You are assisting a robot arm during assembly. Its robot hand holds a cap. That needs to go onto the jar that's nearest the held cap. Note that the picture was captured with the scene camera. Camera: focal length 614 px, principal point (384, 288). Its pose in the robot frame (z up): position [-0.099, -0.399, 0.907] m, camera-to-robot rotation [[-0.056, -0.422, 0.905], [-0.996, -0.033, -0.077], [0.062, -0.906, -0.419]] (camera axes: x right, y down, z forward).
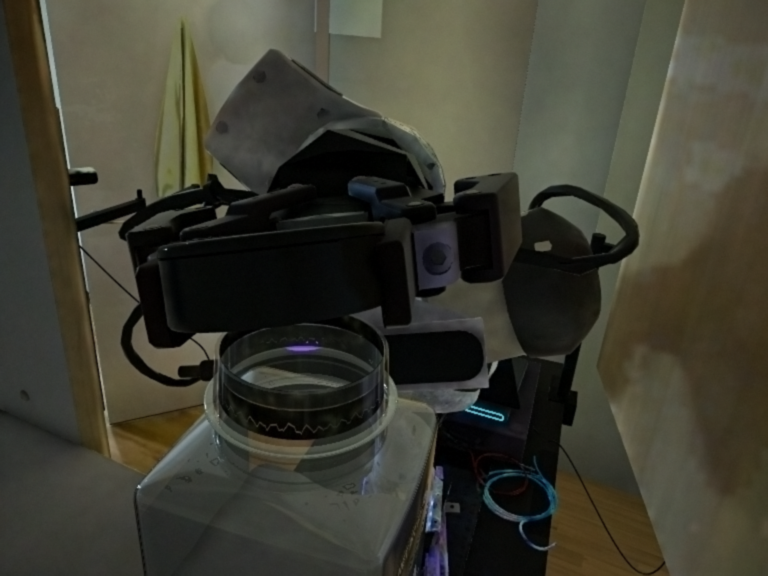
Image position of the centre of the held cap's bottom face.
(283, 311)
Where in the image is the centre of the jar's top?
(303, 344)
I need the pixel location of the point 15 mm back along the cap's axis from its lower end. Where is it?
(275, 251)
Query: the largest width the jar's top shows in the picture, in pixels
174 px
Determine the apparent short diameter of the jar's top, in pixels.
88 px
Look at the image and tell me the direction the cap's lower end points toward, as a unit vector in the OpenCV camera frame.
[0.11, 0.99, 0.10]
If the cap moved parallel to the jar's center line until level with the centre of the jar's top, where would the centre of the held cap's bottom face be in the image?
(284, 371)
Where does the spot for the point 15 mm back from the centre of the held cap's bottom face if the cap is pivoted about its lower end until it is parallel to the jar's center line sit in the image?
(283, 255)
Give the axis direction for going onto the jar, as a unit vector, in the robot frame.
[0.00, 0.00, -1.00]
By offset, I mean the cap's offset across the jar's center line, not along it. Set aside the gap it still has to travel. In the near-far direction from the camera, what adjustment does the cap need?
Move it farther from the camera.
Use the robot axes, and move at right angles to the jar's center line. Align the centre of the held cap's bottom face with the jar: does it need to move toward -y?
Yes
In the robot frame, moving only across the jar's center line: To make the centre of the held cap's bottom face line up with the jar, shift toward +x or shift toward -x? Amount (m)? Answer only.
+x, 0.014 m
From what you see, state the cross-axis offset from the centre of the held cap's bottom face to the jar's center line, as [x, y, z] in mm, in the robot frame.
[14.1, -4.1, 0.0]
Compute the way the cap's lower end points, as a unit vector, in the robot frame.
[-0.33, -0.15, -0.93]
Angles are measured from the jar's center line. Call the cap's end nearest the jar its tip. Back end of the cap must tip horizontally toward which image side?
Right
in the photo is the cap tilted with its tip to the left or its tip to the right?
right
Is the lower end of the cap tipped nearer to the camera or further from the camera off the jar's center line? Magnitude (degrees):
Nearer, 20°
